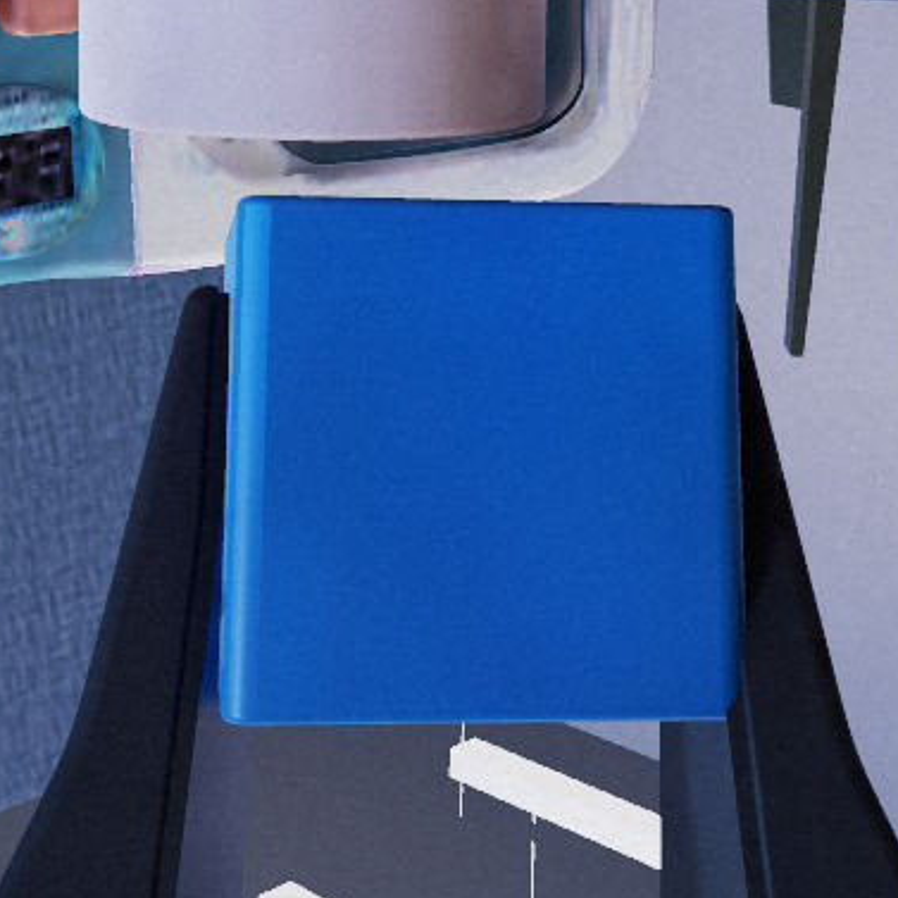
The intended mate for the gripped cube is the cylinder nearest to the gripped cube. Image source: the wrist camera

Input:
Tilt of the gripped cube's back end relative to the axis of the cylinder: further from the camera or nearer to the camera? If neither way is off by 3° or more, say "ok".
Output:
Nearer
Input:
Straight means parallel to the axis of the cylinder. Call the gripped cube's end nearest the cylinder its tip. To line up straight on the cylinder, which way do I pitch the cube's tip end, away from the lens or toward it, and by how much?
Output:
Toward the lens, 15°
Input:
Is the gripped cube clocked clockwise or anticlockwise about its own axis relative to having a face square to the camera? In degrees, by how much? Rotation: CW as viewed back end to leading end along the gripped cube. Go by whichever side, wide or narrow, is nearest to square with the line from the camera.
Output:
8° clockwise
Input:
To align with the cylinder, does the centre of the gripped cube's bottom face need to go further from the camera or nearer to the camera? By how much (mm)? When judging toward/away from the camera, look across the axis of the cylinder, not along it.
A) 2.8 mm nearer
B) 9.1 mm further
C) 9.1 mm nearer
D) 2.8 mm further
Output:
A
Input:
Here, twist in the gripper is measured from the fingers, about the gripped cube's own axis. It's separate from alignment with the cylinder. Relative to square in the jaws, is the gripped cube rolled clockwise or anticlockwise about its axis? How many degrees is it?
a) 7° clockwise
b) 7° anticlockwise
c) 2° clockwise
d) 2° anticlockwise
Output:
a
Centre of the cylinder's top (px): (313,113)
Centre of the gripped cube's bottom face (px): (458,223)
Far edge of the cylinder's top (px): (321,90)
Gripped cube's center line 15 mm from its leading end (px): (456,461)
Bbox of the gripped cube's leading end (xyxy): [224, 192, 742, 248]
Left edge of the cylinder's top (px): (80,110)
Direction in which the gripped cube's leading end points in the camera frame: [0.01, -0.99, 0.14]
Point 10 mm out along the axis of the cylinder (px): (311,272)
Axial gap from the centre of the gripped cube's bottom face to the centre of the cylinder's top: 7.3 mm
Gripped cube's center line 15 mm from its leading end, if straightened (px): (454,452)
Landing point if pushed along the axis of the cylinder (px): (460,110)
